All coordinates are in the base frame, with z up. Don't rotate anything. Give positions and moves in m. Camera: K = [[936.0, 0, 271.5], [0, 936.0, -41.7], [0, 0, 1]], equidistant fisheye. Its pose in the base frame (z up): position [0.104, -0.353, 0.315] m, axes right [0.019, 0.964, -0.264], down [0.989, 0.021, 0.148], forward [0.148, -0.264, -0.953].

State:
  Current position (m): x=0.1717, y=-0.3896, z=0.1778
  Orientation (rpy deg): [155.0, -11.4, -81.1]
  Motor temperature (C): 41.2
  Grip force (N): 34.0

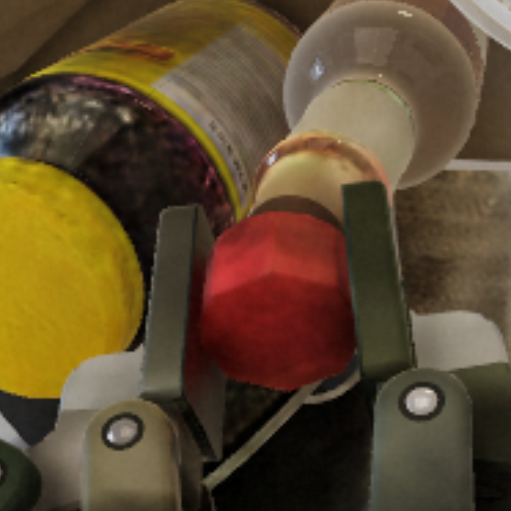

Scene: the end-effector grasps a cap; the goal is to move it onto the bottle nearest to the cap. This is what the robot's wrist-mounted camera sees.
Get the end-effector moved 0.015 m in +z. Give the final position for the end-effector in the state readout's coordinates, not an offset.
x=0.1717, y=-0.3896, z=0.1928
